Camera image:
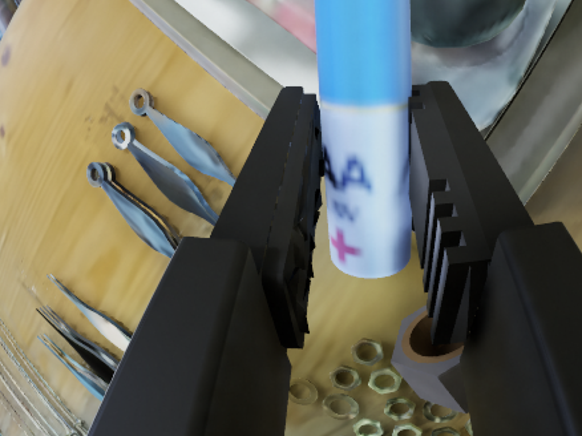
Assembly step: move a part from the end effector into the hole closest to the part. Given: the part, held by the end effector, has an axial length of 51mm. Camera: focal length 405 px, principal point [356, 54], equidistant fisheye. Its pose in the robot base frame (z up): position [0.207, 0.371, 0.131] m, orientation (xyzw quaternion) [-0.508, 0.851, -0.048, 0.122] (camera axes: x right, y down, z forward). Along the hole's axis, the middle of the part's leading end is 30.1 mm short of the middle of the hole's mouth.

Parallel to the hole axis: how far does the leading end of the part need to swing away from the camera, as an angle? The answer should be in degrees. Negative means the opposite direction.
-13
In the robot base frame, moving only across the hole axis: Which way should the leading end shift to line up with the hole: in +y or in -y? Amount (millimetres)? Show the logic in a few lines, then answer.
Move right ≈ 4.8 mm, along [0.06, -0.97, -0.23]
Move away from the camera ≈ 5.9 mm, along [0.27, 0.24, -0.93]
y: 4.8 × -0.97 + 5.9 × 0.24 = -3.2 mm
=> -y, 3.2 mm
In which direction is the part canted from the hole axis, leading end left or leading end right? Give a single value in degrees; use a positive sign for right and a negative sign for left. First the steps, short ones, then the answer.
Leading end at [370, 259]
30 mm back along its center line: [366, 107]
If it were straight, that would be at [289, 124]
The difference has a component of 73.7 px right
At about 5.95 px/mm, that's 73.7 / 5.95 = 12.4 mm
Its back end leans asin(12.4 / 30) = 24° that way, so its leading end points left
=> -24
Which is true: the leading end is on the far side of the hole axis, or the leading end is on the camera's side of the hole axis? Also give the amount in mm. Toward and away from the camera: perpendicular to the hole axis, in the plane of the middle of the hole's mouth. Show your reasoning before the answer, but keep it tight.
Leading end at [370, 259], hole at [444, 328]
Gap along the axis ≈ 30.1 mm
Pushed straight in, it lands at [435, 353]
Its miss has a component of 16.2 px towards the camera
Scale that way ≈ 2.77 px/mm
Offset = 16.2 / 2.77 = 5.8 mm
=> camera's side, 5.8 mm
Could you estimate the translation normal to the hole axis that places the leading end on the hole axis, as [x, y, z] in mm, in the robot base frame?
[1.9, -3.3, -6.6]
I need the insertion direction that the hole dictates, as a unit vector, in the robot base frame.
[-0.96, 0.00, -0.28]
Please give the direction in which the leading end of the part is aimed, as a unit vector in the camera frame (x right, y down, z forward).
[0.04, 0.99, 0.13]
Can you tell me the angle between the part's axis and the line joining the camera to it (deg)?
53°
